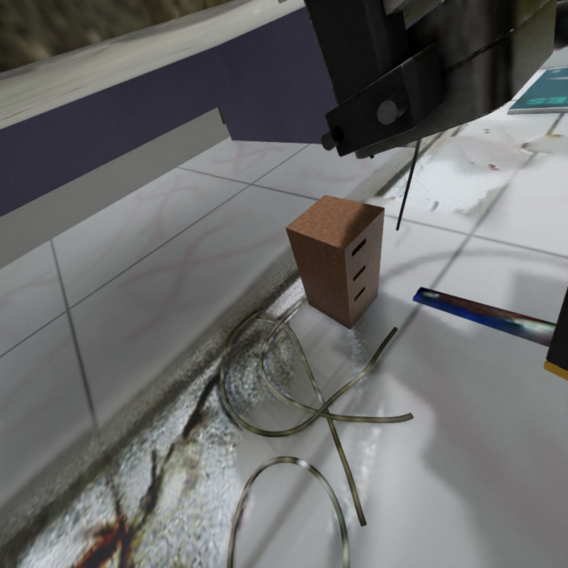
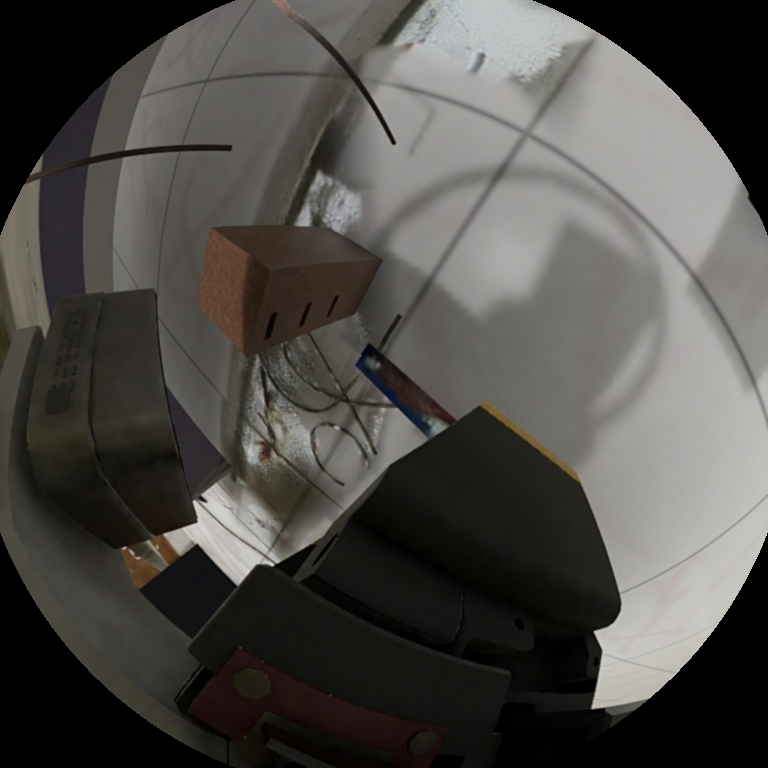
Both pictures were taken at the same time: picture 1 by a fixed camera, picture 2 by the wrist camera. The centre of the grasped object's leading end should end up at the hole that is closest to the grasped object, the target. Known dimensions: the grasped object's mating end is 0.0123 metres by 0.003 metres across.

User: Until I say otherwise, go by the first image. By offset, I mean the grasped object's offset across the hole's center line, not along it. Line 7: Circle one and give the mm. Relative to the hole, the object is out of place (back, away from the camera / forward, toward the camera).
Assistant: Back, away from the camera, 1.2 mm
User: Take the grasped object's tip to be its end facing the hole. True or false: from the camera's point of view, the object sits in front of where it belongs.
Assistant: False
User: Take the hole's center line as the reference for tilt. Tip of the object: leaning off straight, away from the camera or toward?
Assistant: Away
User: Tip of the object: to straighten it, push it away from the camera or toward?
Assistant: Toward
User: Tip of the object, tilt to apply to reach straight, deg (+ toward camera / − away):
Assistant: 7°
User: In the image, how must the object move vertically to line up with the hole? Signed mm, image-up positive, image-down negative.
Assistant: -2.0 mm
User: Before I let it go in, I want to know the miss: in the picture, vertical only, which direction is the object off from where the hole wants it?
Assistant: Up
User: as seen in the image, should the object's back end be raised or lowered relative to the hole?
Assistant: it should be lowered.
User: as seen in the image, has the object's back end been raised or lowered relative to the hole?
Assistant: it's been raised.
